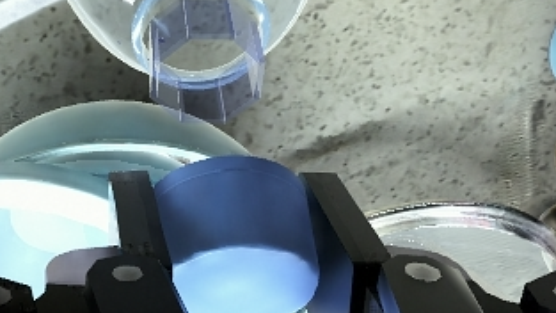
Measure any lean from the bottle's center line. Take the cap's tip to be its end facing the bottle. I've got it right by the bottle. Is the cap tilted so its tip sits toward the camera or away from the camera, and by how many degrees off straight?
Tip toward the camera, 9.7°

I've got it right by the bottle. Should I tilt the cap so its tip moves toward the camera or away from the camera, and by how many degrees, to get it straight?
Tip away from the camera, 9.7°

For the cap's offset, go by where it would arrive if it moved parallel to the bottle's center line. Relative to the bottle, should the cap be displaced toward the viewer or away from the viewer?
Toward the viewer

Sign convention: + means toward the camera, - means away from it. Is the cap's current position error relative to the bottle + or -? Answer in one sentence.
The error is -.

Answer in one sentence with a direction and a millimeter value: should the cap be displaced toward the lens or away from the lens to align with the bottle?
It should be displaced 6.7 mm toward the lens.
